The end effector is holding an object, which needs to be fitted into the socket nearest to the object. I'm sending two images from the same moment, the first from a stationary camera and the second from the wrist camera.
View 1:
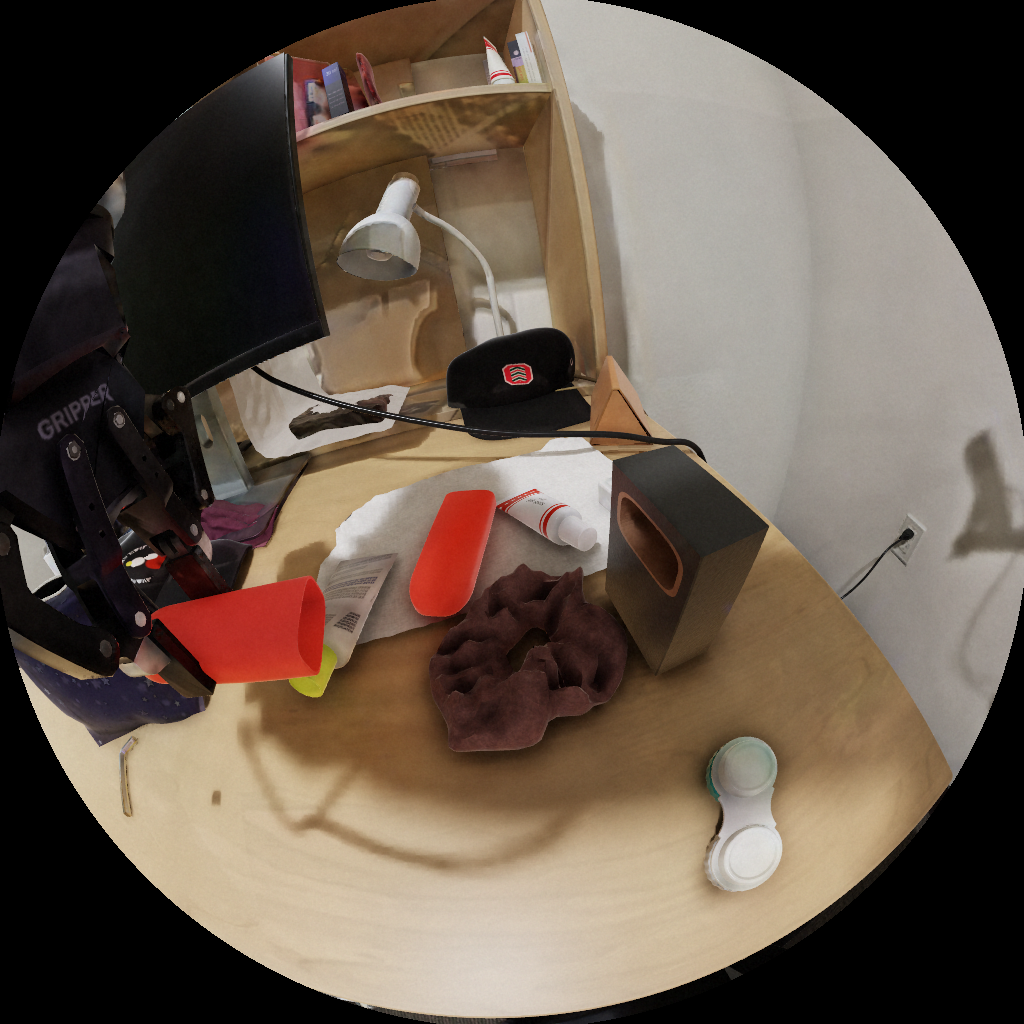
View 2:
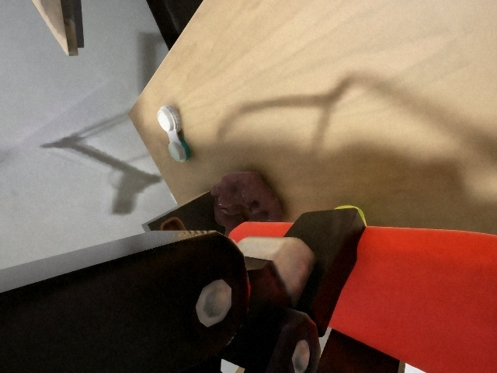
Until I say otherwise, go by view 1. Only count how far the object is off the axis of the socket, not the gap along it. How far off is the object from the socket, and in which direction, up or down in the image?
5.6 mm up

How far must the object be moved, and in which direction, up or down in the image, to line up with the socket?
5.6 mm down

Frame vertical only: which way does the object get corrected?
Toward the bottom

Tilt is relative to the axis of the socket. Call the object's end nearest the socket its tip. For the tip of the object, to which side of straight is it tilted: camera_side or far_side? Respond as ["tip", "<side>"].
["tip", "far_side"]

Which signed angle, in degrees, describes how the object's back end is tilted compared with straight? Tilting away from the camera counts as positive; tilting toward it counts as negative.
-3.5°

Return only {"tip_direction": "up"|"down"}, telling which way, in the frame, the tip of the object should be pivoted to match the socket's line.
{"tip_direction": "up"}

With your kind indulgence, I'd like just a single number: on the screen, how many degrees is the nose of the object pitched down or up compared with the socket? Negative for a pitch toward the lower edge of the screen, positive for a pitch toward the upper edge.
-2.7°

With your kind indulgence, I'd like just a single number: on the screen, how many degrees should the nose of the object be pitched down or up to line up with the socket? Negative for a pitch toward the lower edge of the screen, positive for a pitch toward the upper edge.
+2.7°
